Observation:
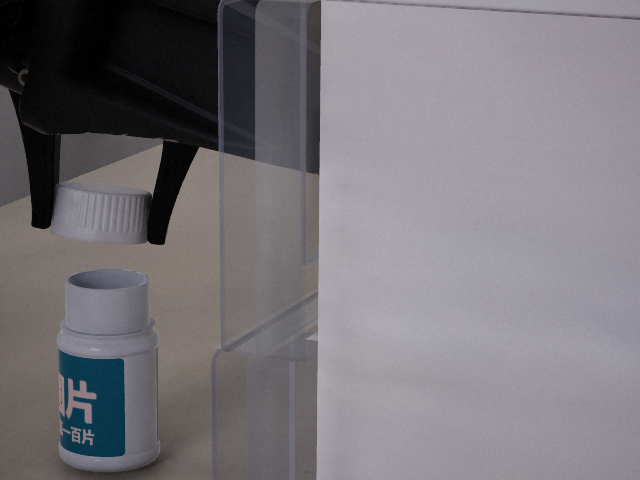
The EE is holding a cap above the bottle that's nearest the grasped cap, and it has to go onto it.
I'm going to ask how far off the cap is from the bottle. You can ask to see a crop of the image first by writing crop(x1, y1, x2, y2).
crop(0, 150, 200, 350)
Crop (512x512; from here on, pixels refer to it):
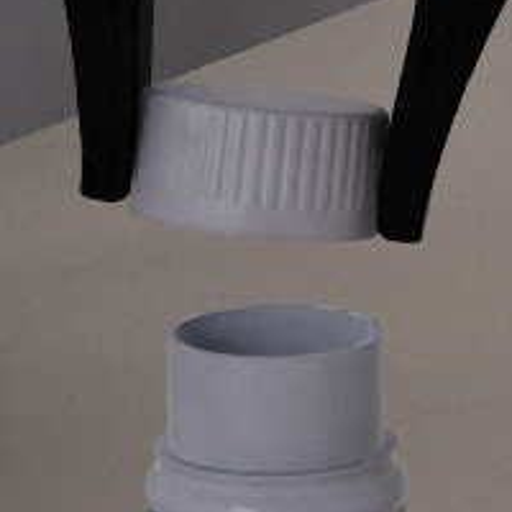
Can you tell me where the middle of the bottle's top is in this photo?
[274, 331]
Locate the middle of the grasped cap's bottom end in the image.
[253, 222]
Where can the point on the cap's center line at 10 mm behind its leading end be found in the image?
[260, 153]
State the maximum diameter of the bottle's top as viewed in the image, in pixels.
215
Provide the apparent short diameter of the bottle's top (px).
54
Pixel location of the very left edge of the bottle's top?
[165, 332]
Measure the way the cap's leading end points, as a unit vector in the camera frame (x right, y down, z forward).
[-0.11, 0.99, 0.11]
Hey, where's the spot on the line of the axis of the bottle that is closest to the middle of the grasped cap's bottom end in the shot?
[272, 226]
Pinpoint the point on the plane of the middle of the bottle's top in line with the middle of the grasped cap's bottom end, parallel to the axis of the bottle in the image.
[255, 326]
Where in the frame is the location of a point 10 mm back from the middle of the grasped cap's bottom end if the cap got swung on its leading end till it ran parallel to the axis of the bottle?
[252, 154]
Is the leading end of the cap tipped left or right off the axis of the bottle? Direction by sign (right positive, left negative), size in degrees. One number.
-6.3
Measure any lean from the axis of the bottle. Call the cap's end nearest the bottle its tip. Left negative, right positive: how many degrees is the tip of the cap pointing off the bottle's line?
-6.3°
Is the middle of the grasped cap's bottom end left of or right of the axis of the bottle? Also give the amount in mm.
3 mm left
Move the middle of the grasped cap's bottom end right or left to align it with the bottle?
Right
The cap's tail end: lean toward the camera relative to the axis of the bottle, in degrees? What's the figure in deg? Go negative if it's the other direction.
-6.4
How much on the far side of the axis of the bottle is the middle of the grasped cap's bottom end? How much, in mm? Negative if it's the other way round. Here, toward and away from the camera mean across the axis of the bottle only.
3
